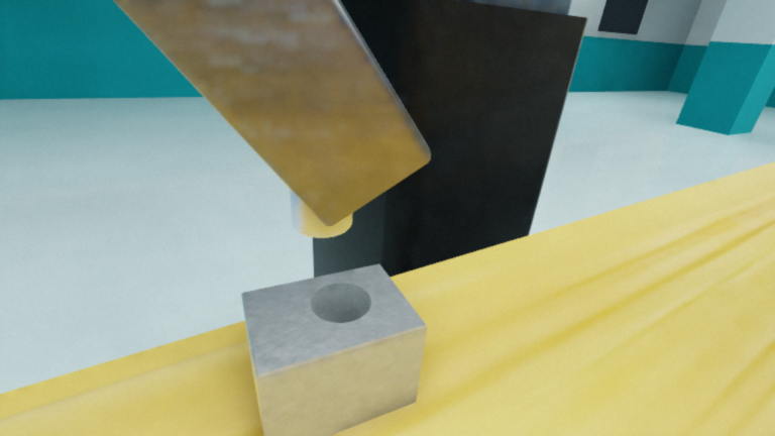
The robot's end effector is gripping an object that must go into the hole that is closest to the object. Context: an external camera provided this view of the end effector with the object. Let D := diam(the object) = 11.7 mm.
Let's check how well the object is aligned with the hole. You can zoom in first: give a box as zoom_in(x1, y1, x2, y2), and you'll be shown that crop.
zoom_in(220, 140, 440, 360)
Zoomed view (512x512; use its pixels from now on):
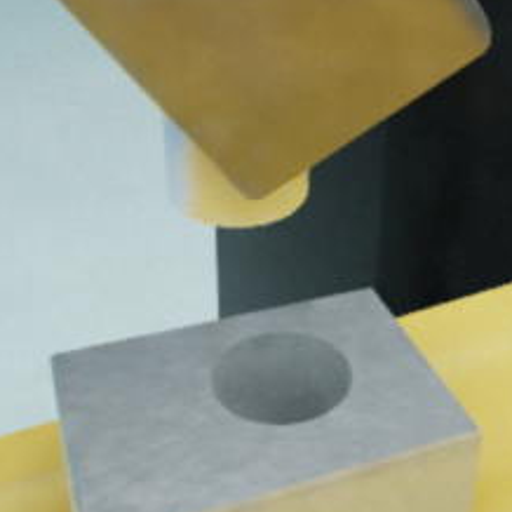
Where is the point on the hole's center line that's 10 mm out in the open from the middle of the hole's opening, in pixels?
[283, 289]
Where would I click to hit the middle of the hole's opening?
[282, 375]
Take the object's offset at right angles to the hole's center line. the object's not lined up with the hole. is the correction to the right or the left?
to the right
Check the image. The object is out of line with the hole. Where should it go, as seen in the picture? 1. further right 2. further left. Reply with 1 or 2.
1
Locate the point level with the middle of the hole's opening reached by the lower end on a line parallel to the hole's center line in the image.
[241, 381]
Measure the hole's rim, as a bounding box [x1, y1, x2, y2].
[210, 332, 352, 424]
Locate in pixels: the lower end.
[238, 193]
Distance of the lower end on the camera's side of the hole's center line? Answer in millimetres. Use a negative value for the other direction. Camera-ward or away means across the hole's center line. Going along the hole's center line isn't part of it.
+0.7
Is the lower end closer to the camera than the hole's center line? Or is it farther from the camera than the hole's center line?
Closer
